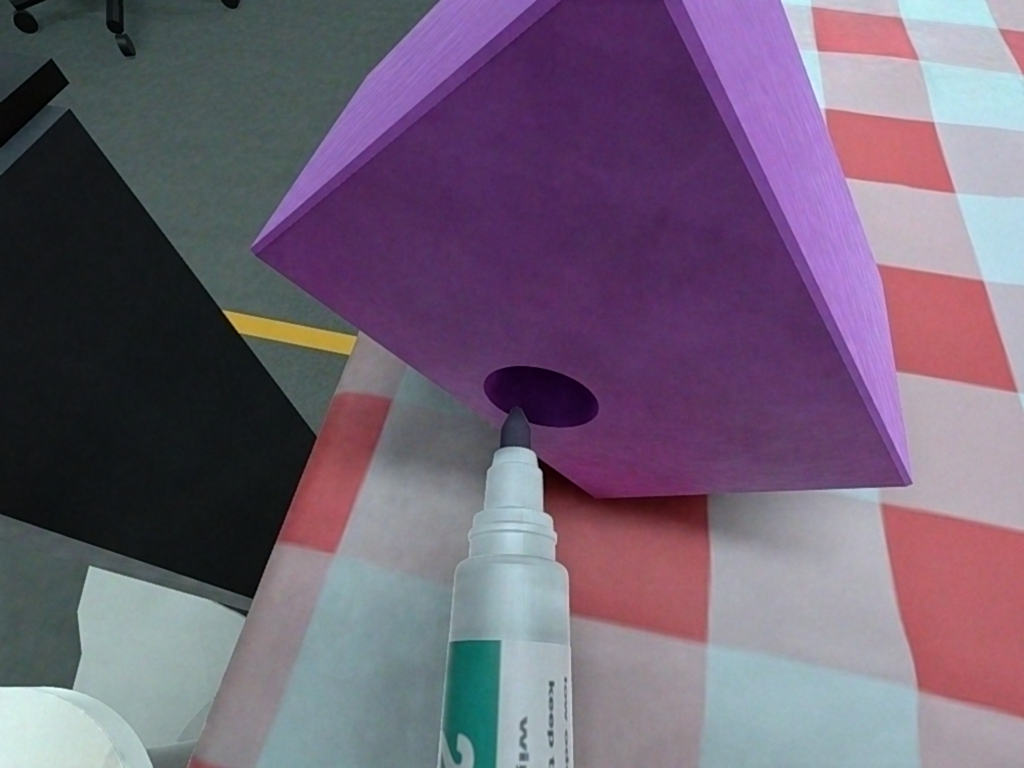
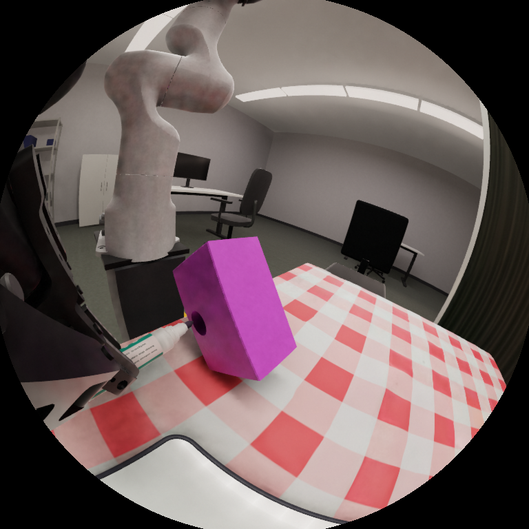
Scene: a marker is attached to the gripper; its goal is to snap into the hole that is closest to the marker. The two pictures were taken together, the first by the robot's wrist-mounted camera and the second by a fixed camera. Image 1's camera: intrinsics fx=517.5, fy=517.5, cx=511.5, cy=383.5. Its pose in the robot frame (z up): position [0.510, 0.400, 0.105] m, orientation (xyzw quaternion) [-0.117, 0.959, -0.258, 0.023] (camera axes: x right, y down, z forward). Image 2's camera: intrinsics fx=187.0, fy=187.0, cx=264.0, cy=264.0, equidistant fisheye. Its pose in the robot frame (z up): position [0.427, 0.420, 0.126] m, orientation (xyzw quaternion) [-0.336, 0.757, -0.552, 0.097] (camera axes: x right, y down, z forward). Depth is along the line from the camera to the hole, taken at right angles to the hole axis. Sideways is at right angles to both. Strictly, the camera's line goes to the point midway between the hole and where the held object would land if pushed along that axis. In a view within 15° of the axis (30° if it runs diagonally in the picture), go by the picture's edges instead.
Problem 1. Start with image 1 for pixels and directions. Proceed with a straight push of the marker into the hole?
No. Tilt the marker's back end 12° to the left, pivoting on its leading end. Move the marker 3 mm to the right. Then guide it straight in.
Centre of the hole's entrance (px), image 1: [540, 399]
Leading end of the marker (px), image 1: [516, 407]
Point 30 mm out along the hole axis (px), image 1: [496, 577]
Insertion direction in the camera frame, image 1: [0.24, -0.84, 0.49]
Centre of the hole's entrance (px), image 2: [198, 323]
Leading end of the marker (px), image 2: [192, 321]
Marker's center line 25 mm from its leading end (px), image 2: [167, 336]
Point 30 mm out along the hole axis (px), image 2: [163, 337]
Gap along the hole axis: 3 mm
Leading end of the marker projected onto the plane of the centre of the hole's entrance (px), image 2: [195, 320]
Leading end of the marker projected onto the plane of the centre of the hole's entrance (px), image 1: [520, 393]

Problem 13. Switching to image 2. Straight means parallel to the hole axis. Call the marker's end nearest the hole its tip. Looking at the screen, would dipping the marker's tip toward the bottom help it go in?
Yes

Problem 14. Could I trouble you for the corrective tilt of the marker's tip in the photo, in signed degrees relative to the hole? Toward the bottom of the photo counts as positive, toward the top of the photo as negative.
+8°

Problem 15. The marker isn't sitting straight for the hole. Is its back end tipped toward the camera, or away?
Toward
